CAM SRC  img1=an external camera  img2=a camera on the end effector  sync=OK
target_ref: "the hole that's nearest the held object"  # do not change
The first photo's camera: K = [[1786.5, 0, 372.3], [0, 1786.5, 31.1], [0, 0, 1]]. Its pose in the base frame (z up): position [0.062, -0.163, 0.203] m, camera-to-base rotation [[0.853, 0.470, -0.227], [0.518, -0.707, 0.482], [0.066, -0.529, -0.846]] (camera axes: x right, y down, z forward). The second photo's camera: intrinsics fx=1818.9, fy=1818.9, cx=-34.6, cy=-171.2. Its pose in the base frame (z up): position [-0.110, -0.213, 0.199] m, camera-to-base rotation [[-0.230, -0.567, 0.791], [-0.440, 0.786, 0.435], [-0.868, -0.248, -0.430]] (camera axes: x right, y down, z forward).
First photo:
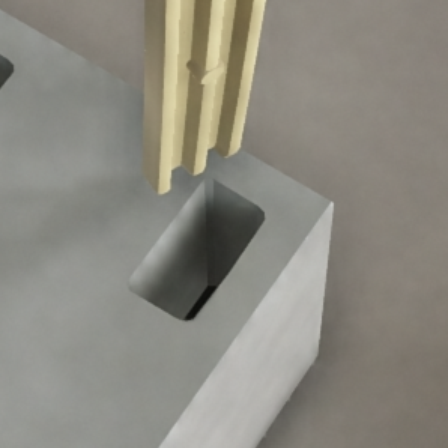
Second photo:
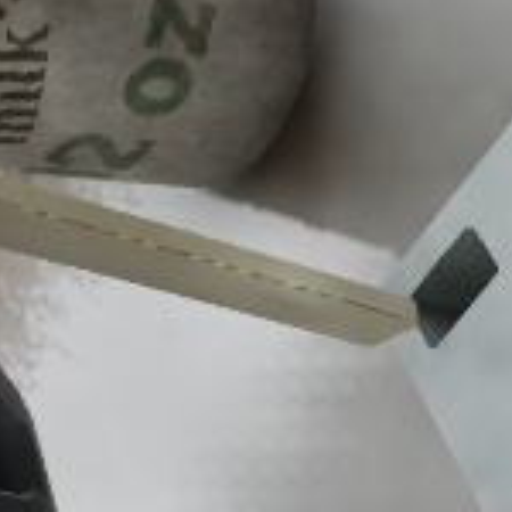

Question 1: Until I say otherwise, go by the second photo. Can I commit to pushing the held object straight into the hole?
Not yet. Swing the held object's rear end 5.2 deg down in the image and 2.9 deg toward the camera, pivoting on its leading end. Roll it 23.6 deg counterclockwise, as seen from its rear end. Move the held object 5.4 mm up in the image. Then guide it straight in.
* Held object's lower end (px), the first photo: (191, 163)
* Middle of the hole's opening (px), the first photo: (198, 249)
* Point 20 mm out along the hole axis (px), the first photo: (194, 154)
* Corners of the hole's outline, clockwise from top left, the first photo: (206, 175), (271, 213), (189, 327), (122, 286)
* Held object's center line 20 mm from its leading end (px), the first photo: (201, 73)
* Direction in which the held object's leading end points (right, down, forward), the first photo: [-0.13, 0.46, 0.88]
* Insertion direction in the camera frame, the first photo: [-0.07, 0.53, 0.85]
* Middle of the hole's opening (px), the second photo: (450, 286)
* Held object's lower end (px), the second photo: (393, 323)
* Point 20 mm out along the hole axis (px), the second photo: (319, 262)
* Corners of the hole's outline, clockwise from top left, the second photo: (470, 220), (500, 270), (431, 352), (404, 302)
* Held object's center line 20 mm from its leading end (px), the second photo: (254, 283)
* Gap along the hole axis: 8.0 mm
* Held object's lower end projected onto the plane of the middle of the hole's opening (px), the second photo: (444, 332)
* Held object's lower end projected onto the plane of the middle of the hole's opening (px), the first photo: (192, 200)
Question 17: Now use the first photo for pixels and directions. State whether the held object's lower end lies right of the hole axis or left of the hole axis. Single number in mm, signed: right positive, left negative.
-0.4
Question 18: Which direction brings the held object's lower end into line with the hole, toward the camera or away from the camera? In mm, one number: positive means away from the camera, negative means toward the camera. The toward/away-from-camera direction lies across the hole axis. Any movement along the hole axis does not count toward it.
-5.4
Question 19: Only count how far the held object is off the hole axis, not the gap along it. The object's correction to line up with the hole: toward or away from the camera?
Toward
